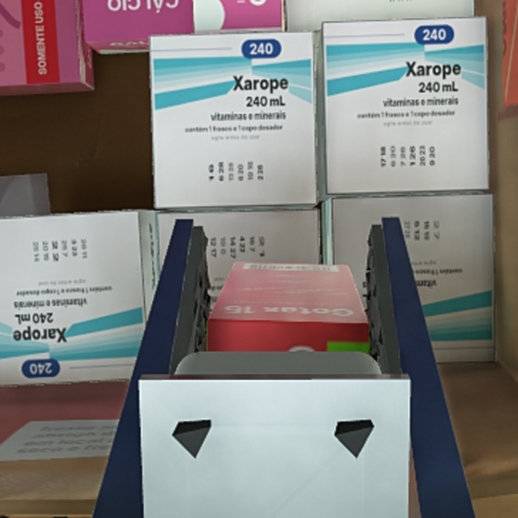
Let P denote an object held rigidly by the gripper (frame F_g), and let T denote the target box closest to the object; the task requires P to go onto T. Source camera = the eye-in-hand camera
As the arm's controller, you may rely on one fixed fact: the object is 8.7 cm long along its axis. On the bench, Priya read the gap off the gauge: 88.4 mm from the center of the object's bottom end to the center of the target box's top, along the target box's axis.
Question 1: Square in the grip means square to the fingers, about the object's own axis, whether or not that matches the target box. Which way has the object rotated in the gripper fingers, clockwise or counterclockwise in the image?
Clockwise
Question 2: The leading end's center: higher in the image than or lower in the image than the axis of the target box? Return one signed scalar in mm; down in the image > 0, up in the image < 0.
3
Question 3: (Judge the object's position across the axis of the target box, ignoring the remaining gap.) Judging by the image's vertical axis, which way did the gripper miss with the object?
Down
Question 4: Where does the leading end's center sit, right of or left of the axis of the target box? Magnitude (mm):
right, 19 mm
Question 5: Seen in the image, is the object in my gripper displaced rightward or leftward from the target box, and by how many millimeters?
Rightward, 19 mm
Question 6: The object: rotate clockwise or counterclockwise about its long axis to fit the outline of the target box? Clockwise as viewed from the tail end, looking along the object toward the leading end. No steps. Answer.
counterclockwise
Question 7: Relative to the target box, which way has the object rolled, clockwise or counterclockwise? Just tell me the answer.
clockwise
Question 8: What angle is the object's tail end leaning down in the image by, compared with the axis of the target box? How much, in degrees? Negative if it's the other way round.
5
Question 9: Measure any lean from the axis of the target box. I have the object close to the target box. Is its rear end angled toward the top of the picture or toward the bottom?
Bottom
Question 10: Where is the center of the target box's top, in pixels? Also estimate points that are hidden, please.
[239, 295]
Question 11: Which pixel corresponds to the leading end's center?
[289, 330]
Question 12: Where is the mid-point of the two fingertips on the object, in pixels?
[287, 273]
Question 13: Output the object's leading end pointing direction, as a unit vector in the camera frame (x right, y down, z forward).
[0.03, -0.17, 0.99]
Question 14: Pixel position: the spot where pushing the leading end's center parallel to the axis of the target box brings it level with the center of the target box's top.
[291, 304]
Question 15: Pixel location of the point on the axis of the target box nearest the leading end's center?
[222, 318]
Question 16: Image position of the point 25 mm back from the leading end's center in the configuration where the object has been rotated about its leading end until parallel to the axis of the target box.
[288, 340]
